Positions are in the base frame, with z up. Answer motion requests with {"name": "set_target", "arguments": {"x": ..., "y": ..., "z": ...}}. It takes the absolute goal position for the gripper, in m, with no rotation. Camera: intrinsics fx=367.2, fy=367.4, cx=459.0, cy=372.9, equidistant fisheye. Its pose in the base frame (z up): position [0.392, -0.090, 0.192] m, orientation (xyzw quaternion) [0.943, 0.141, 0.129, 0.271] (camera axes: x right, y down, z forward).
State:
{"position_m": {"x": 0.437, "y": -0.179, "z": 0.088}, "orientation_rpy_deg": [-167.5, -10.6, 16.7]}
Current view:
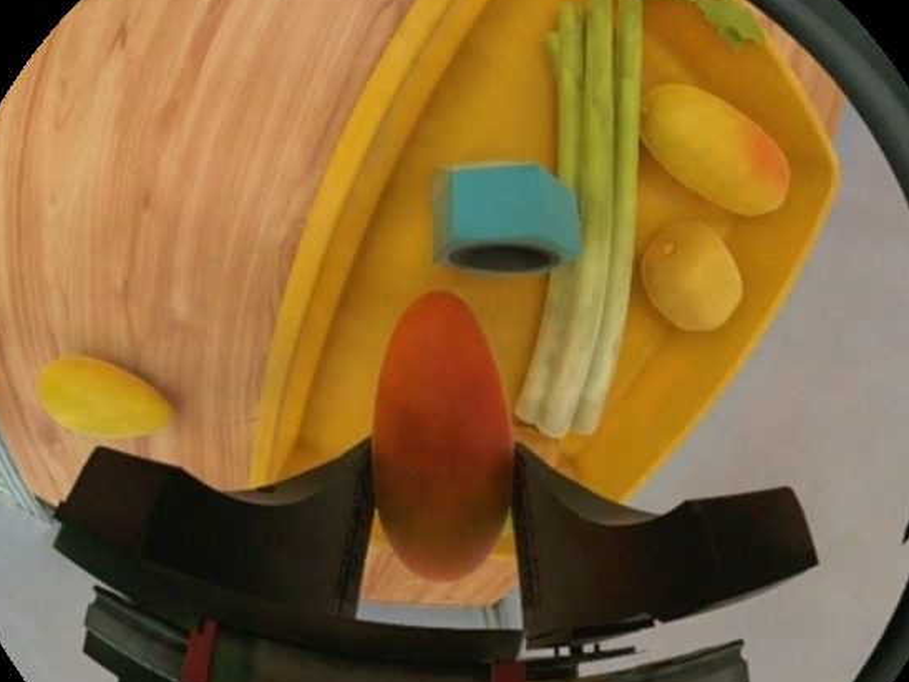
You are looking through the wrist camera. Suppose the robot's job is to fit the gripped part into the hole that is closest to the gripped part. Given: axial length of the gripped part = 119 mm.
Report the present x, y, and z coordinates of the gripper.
{"x": 0.437, "y": -0.179, "z": 0.088}
